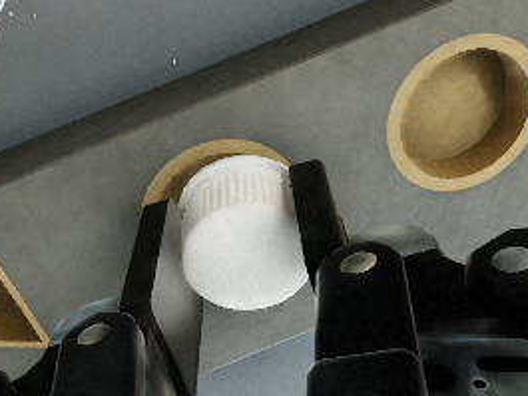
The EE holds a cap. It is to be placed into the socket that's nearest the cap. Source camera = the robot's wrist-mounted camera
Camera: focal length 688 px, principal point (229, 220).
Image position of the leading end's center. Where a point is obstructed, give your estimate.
(244, 211)

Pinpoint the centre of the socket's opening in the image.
(224, 215)

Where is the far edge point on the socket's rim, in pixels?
(245, 267)

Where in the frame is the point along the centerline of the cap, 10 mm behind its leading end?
(246, 241)

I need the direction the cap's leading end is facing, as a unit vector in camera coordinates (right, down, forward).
[-0.03, -0.59, 0.81]

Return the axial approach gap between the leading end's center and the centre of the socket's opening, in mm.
7

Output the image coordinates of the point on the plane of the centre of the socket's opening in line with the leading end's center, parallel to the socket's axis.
(237, 195)

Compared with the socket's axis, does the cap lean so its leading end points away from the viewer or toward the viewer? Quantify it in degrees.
2° toward

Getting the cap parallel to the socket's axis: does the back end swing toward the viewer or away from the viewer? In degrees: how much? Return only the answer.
2° toward

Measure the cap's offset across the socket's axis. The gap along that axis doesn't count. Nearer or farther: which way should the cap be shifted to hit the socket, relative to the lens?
Farther

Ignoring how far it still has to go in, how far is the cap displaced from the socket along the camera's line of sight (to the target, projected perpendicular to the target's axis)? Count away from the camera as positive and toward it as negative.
-3 mm

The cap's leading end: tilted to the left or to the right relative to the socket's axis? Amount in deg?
11° right

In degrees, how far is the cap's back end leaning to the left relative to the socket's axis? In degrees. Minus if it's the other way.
11

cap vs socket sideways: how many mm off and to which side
4 mm, right

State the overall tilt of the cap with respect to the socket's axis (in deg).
11
